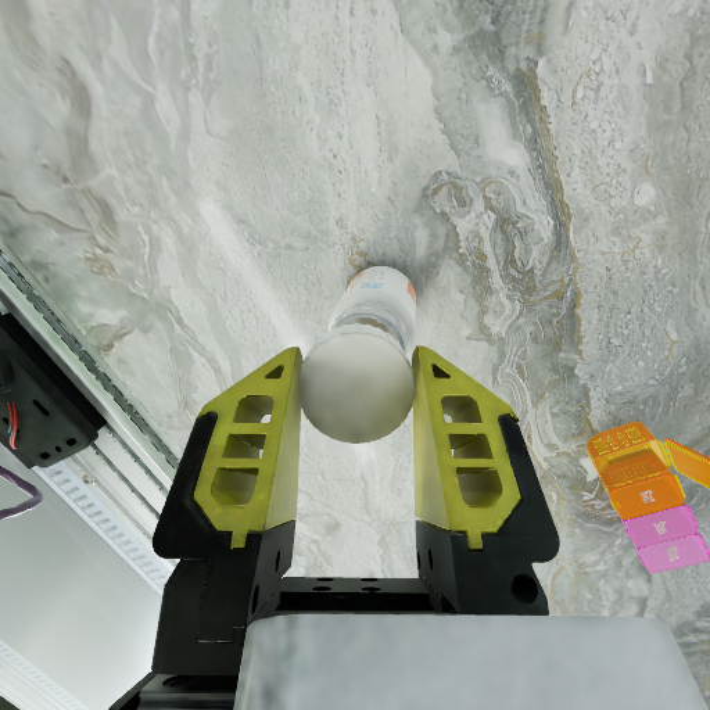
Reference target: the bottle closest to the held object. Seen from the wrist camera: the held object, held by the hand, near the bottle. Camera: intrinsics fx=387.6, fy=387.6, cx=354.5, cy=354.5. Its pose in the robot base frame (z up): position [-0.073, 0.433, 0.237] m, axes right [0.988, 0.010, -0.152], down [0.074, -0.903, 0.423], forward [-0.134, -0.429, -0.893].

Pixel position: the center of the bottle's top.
(365, 350)
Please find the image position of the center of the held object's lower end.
(356, 377)
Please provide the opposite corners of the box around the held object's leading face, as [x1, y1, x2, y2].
[302, 323, 410, 427]
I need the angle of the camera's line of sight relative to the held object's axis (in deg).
17
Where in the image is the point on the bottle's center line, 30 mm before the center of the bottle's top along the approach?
(355, 383)
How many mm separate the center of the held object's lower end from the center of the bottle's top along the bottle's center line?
28.7 mm
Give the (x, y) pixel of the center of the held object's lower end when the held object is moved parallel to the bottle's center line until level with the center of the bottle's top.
(366, 346)
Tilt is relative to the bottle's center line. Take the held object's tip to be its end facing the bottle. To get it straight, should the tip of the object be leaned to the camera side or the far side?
Lean it 13° to the camera side.
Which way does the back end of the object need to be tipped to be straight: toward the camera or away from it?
The back end needs to be tipped away from the camera.
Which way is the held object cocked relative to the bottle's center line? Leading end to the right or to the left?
left
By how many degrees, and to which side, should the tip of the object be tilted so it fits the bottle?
5° to the right
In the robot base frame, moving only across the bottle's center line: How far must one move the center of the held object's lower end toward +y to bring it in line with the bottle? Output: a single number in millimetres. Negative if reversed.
-1.9
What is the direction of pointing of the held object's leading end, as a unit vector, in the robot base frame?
[-0.14, -0.20, -0.97]
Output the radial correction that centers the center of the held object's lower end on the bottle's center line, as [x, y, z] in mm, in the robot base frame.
[-0.3, -1.9, 0.0]
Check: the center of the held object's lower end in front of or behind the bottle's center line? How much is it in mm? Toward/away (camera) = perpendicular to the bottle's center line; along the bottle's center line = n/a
1.9 mm in front
